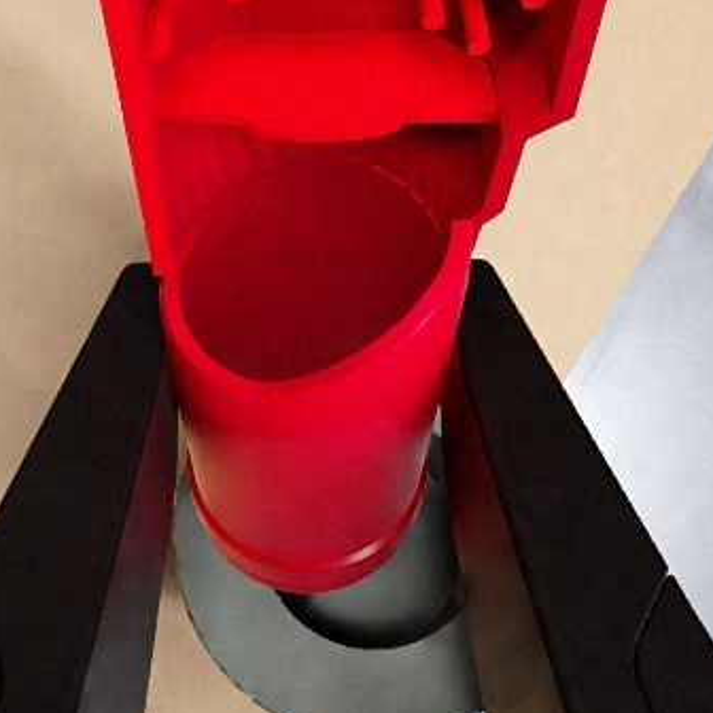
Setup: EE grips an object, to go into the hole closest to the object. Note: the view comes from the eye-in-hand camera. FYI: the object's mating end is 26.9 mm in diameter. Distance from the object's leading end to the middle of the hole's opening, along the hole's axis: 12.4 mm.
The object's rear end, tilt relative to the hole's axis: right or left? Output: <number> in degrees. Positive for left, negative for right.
0
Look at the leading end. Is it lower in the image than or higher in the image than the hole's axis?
higher
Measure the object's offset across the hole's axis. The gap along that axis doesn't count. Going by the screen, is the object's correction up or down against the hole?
The correction is down on the screen.
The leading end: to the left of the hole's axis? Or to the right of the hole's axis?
left
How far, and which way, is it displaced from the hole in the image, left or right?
8 mm left
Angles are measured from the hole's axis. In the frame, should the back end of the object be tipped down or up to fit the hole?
down
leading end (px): (307, 485)
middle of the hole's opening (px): (373, 528)
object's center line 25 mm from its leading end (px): (308, 391)
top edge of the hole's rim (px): (372, 413)
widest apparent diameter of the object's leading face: 221 px
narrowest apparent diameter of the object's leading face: 208 px
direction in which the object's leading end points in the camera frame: [-0.02, 0.53, 0.85]
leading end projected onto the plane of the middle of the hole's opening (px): (308, 497)
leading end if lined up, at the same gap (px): (378, 519)
